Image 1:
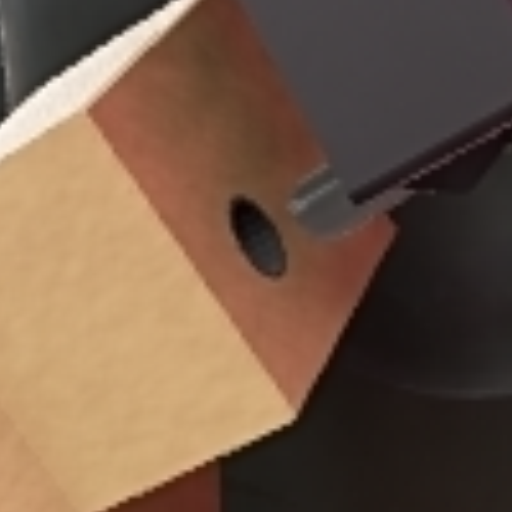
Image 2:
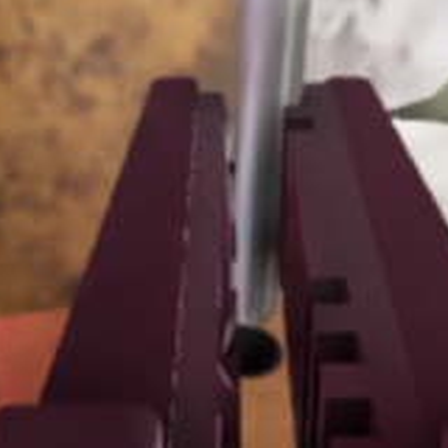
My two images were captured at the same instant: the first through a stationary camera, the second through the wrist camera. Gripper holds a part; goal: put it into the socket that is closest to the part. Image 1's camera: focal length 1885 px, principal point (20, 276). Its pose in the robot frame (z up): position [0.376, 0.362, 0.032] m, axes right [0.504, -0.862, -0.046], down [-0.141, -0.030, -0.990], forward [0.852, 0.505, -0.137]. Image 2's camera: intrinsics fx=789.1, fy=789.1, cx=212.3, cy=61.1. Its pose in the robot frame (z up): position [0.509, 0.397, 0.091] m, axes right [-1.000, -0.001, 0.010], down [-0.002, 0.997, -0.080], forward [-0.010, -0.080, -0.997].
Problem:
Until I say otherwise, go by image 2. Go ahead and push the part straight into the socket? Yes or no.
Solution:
No. Tilt the part's back end 3° away from the camera, pivoting on its leading end. Then push it straight in.
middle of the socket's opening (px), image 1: (257, 237)
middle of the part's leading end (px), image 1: (308, 216)
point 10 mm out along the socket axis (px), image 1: (368, 176)
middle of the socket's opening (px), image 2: (246, 350)
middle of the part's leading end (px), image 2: (252, 308)
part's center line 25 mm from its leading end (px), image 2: (272, 62)
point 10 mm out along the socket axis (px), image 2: (253, 262)
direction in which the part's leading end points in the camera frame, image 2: [-0.04, 0.90, 0.43]
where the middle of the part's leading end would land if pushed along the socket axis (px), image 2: (249, 347)
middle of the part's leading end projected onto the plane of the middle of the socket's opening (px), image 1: (258, 243)
